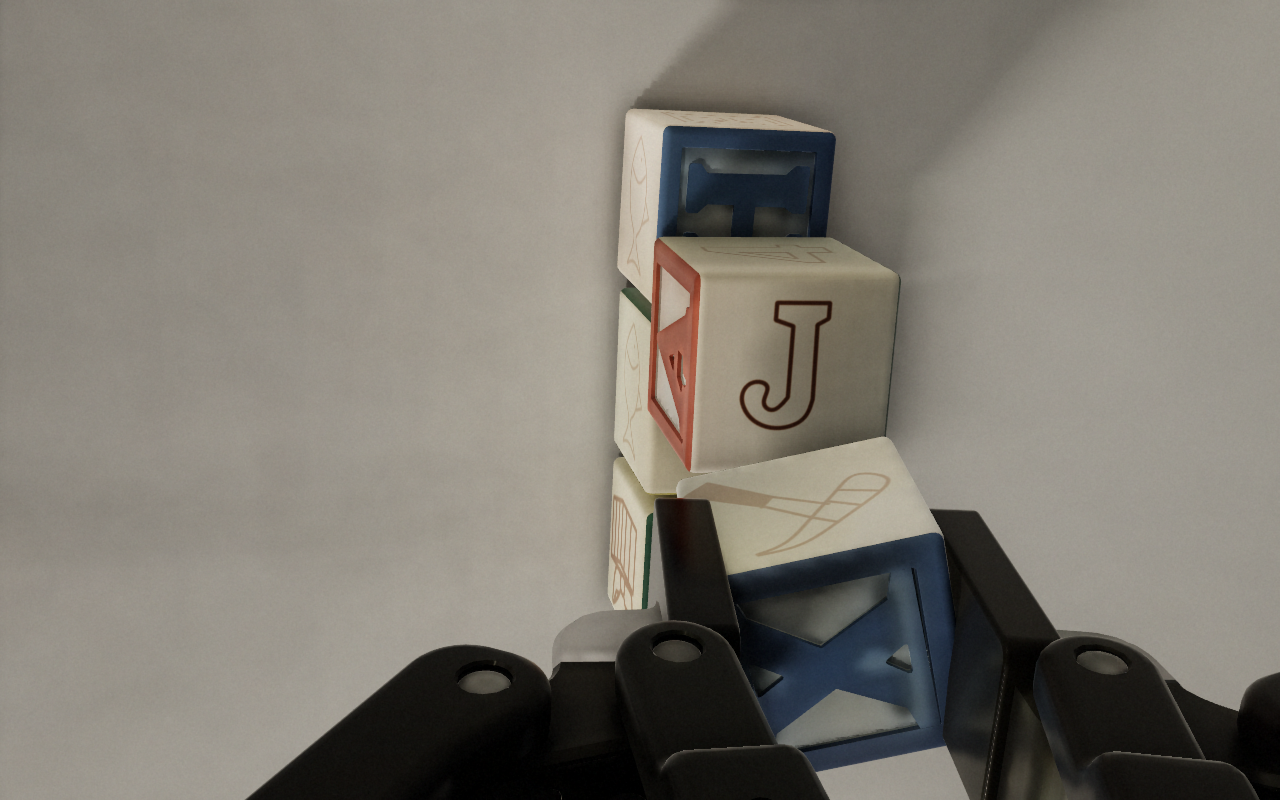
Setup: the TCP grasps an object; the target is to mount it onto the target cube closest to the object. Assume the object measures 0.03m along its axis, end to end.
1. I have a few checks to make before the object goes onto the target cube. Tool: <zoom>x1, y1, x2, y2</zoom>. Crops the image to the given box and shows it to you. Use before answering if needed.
<zoom>460, 260, 1000, 800</zoom>
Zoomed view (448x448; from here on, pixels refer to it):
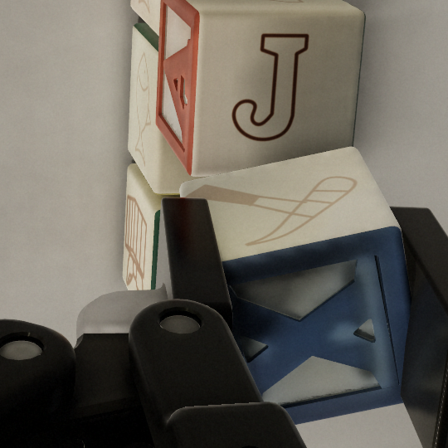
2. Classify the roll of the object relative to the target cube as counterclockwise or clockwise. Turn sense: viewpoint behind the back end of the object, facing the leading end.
counterclockwise
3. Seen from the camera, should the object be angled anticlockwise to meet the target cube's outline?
No
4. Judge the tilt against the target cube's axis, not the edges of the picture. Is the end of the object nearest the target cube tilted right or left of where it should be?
right
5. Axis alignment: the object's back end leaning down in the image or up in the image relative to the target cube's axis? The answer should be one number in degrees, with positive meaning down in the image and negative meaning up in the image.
3.0
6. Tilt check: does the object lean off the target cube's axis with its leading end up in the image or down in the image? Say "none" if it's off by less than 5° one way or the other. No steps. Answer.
none
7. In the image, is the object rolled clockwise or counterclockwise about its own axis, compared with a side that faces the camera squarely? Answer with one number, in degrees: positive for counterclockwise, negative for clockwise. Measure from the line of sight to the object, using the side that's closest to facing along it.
-6.4
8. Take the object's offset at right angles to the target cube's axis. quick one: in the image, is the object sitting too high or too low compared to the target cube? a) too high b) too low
a
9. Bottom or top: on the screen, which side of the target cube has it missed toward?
top
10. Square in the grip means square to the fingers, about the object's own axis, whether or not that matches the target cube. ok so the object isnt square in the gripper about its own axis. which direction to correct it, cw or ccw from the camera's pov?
cw
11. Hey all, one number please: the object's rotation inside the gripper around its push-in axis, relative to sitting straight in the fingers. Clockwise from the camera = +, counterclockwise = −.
-15.0°
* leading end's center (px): (282, 239)
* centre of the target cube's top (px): (225, 160)
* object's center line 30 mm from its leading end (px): (313, 336)
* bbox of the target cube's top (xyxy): [153, 121, 296, 198]
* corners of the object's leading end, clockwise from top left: (177, 180), (357, 142), (381, 296), (211, 331)
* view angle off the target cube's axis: 25.2°
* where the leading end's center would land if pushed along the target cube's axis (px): (212, 152)
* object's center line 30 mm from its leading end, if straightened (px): (349, 324)
